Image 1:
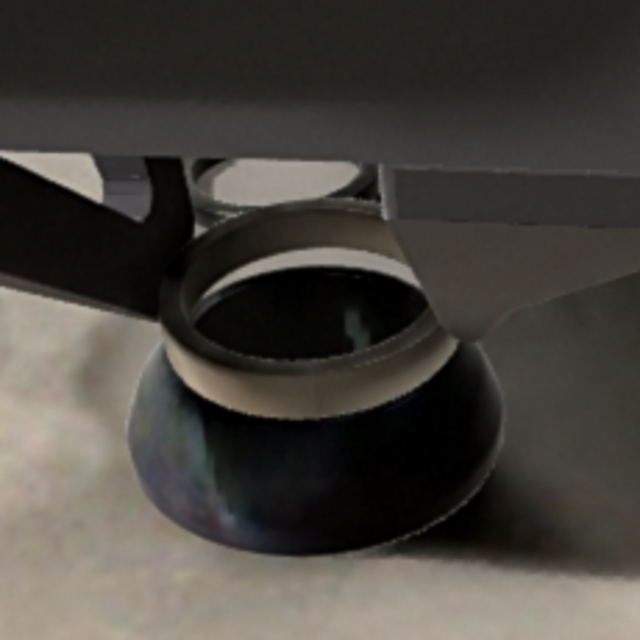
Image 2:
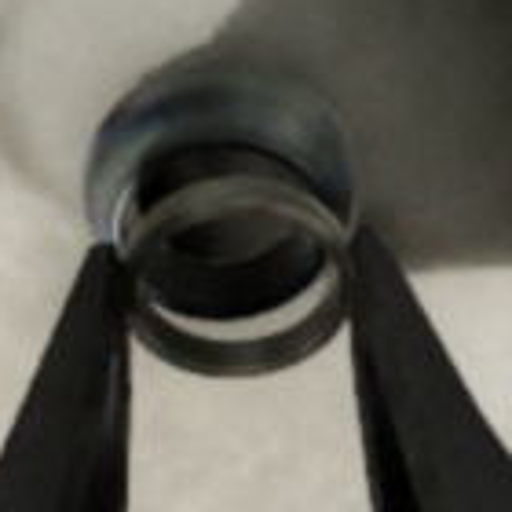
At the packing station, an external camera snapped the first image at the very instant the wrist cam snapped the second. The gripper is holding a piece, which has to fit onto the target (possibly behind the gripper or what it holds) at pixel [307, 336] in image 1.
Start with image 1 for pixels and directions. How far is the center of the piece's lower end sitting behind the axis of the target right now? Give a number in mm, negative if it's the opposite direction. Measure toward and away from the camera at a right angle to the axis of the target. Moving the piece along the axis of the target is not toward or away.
-4

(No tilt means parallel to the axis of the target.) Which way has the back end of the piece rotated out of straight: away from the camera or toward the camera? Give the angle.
Toward the camera, 4°

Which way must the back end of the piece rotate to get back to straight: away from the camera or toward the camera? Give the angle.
Away from the camera, 4°
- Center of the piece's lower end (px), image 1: (314, 320)
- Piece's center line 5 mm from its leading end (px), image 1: (310, 285)
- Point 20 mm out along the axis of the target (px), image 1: (293, 185)
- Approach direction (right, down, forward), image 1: [0.06, 0.77, 0.63]
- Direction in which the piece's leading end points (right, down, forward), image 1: [0.08, 0.73, 0.68]
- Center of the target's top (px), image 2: (223, 235)
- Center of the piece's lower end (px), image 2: (238, 271)
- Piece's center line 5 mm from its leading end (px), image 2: (239, 293)
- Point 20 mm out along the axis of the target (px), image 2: (226, 319)
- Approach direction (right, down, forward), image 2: [-0.09, -0.46, 0.88]
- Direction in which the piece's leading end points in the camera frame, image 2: [-0.09, -0.52, 0.85]
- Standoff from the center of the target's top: 5 mm
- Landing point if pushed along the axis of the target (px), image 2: (236, 253)
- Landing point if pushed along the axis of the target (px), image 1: (317, 353)

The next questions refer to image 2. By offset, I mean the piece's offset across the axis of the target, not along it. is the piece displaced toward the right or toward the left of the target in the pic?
toward the right

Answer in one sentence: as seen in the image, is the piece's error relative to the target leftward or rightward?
Its error is rightward.
